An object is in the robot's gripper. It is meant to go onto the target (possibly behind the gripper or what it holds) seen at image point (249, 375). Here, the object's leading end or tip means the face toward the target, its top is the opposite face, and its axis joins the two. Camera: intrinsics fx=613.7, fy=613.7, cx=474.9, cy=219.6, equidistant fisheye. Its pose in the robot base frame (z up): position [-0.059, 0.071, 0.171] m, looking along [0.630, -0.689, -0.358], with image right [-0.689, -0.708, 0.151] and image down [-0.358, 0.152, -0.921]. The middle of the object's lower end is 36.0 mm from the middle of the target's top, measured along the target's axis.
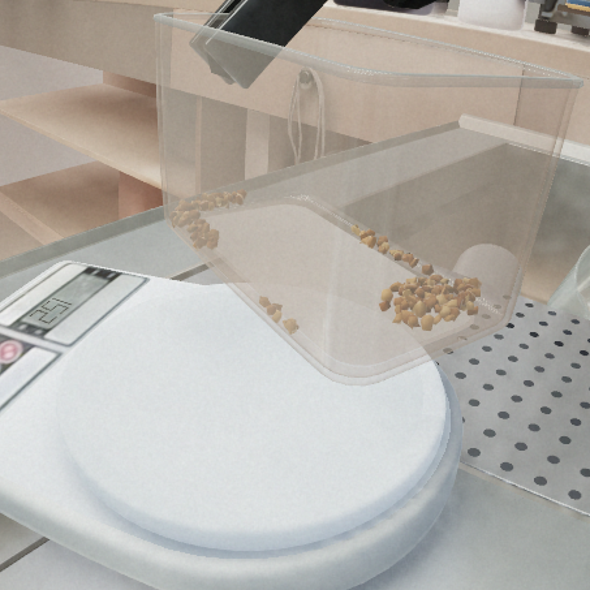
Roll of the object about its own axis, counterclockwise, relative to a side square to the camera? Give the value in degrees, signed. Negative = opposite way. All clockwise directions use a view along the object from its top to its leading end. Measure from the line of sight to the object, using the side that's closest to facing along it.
35
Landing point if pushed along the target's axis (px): (312, 352)
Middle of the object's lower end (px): (315, 267)
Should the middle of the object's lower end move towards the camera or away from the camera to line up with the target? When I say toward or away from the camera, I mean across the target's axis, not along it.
Towards
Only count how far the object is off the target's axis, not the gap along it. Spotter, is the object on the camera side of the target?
No
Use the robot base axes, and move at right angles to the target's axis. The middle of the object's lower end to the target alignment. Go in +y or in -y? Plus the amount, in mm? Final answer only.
+y, 28.1 mm
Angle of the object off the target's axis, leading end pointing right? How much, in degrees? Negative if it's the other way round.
-1
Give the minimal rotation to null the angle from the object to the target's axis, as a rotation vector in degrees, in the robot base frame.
[-1, 0, 0]
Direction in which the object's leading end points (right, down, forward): [-0.16, 0.92, 0.35]
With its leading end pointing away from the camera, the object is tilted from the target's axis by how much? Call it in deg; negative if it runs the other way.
0
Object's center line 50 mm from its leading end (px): (326, 128)
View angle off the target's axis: 53 deg
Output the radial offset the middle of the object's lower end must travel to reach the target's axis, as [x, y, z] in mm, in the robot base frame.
[-2.1, 28.1, 0.0]
